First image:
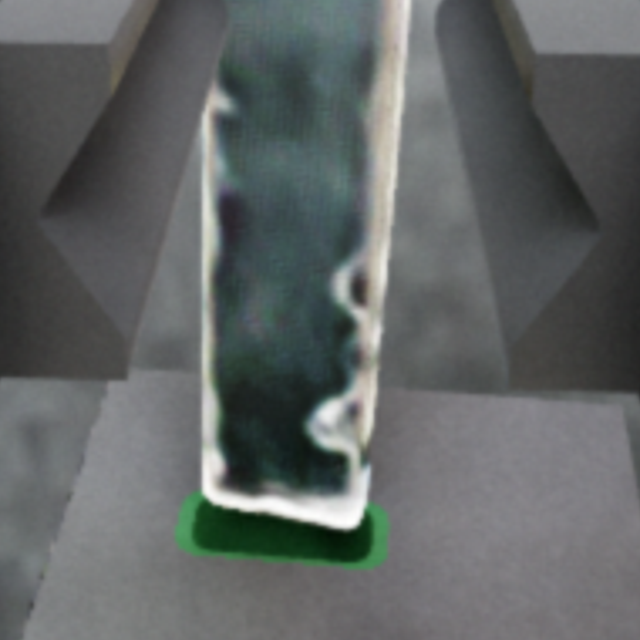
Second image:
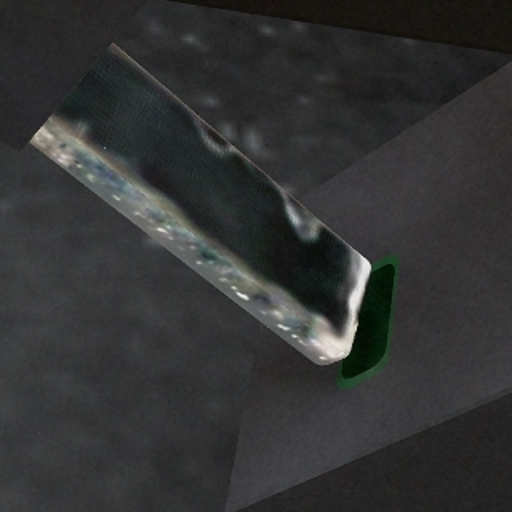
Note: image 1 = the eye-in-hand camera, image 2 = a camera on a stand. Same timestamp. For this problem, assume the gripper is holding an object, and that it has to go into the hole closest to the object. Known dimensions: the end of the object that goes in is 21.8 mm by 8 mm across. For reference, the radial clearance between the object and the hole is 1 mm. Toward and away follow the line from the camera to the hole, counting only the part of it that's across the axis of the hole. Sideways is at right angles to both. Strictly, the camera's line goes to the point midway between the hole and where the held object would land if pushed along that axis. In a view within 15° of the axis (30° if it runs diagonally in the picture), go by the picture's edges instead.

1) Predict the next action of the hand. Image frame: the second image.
Twist the object 8 degrees anticlockwise, as seen from its rear end. Move the object 2 mm toward the top of the picture and 1 mm nearer to the camera. Then slide it straight in.
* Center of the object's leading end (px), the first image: (285, 504)
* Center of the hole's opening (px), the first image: (283, 527)
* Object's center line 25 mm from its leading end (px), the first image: (290, 353)
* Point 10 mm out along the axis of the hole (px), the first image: (283, 471)
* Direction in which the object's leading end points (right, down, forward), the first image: [-0.03, 0.87, 0.49]
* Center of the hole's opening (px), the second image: (368, 320)
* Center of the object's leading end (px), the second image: (351, 318)
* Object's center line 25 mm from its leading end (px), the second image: (248, 235)
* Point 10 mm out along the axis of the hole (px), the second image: (329, 288)
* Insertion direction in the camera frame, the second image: [0.73, 0.48, 0.48]
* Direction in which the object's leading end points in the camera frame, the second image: [0.74, 0.48, 0.46]
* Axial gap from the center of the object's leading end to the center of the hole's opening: 2 mm
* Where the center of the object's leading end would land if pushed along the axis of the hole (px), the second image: (359, 325)
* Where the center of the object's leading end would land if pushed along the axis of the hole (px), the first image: (284, 516)

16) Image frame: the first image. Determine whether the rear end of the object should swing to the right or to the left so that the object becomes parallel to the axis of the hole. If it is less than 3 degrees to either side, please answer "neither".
neither
